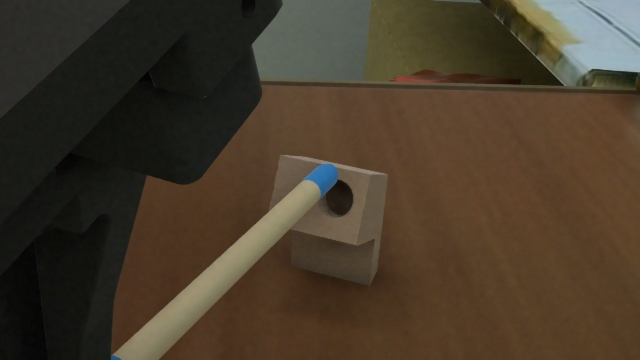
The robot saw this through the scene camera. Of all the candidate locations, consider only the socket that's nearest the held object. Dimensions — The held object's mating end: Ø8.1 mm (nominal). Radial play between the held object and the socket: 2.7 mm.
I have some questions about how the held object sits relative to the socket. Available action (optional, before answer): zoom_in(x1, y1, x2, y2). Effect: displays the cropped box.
zoom_in(270, 100, 410, 240)
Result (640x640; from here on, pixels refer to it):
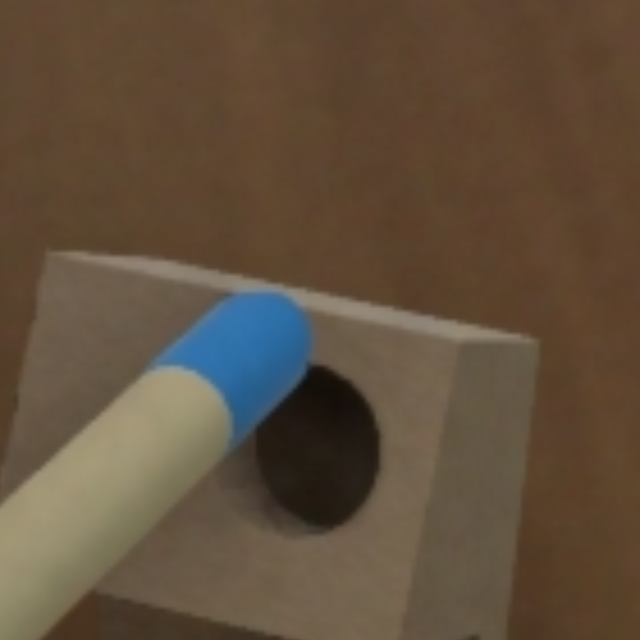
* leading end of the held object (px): (274, 328)
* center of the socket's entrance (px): (295, 449)
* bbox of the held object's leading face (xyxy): [231, 283, 318, 373]
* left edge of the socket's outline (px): (210, 448)
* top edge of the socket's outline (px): (295, 360)
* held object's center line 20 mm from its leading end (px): (144, 453)
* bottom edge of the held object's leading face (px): (284, 373)
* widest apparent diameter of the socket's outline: 178 px
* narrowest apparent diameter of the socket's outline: 168 px
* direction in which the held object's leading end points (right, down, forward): [0.45, -0.42, 0.79]
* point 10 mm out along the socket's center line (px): (260, 454)
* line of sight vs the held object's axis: 37 deg
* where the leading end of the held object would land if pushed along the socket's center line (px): (322, 328)
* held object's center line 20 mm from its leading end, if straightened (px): (194, 327)

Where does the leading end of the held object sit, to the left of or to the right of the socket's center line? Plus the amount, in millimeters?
right, 2.1 mm

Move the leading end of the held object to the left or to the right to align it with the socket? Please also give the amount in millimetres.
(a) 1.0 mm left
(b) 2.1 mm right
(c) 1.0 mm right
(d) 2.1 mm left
d

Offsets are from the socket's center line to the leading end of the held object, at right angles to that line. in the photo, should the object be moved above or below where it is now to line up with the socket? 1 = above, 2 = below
2

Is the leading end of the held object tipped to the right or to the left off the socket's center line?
right

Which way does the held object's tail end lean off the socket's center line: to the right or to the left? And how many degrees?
left, 12 deg

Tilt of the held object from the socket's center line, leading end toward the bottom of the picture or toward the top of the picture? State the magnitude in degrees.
up, 25 deg

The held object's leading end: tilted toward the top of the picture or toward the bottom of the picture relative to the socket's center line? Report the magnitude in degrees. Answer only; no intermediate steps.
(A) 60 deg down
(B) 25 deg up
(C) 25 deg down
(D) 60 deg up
B
